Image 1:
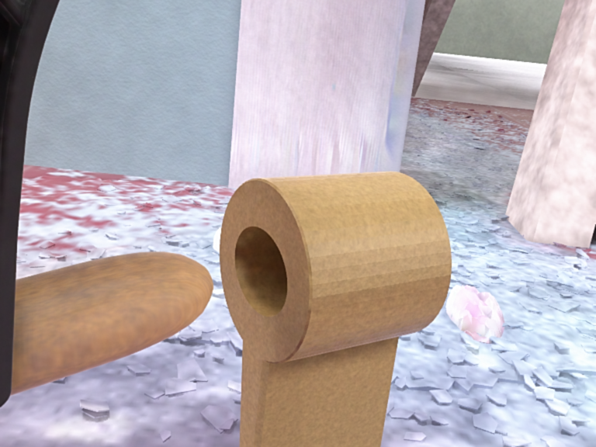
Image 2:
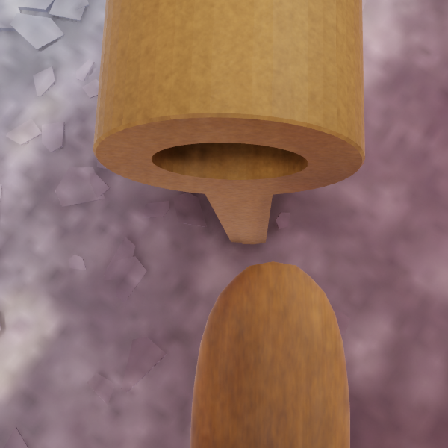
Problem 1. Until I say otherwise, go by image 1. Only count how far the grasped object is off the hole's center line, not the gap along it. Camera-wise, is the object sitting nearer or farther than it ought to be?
nearer

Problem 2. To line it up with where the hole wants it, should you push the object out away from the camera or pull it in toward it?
Push out

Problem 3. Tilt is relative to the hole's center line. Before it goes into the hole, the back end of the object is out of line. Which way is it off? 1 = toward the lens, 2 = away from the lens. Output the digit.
2

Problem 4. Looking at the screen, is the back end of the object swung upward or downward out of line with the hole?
downward

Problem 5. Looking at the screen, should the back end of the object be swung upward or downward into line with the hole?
upward

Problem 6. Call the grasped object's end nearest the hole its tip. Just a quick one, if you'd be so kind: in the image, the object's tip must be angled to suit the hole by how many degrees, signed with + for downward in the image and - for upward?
+8°
